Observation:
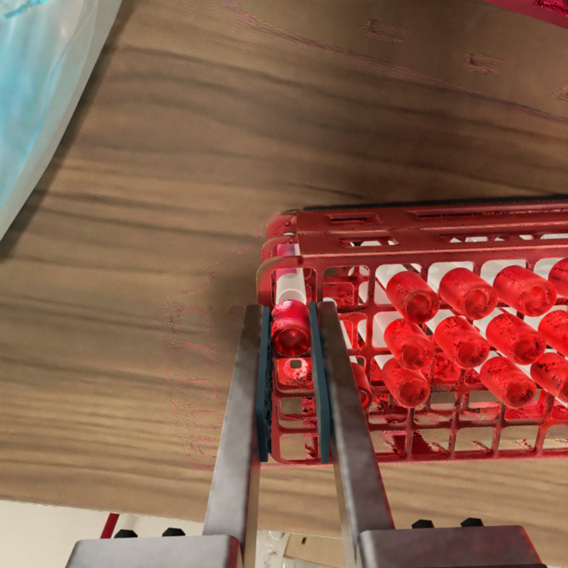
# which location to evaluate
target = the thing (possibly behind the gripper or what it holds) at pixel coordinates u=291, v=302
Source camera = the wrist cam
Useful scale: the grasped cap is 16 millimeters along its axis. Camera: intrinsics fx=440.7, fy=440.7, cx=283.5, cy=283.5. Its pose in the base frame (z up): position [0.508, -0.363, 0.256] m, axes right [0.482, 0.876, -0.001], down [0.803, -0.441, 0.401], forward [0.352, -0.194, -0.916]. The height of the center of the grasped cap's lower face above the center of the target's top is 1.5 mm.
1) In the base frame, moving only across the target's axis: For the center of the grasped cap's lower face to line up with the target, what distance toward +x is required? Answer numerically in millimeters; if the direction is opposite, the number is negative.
-4.3
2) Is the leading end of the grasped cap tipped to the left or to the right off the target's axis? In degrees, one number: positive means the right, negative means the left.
0
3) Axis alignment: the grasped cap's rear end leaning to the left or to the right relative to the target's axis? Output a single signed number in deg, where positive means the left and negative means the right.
0
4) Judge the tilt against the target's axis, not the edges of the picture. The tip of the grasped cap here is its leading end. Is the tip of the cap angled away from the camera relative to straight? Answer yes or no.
no
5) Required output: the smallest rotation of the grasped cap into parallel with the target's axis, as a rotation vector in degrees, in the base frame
[-2, -4, 0]
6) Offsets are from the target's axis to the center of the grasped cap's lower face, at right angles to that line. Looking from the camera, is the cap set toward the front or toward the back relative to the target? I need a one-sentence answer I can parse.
It is set toward the back.
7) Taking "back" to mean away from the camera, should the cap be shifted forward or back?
forward
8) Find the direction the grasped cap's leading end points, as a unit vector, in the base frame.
[-0.08, 0.03, -1.00]
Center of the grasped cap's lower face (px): (290, 315)
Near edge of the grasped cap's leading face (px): (290, 299)
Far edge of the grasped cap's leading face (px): (291, 332)
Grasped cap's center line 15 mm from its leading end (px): (291, 339)
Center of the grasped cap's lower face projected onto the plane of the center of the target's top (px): (290, 314)
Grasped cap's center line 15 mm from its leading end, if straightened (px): (291, 336)
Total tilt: 5°
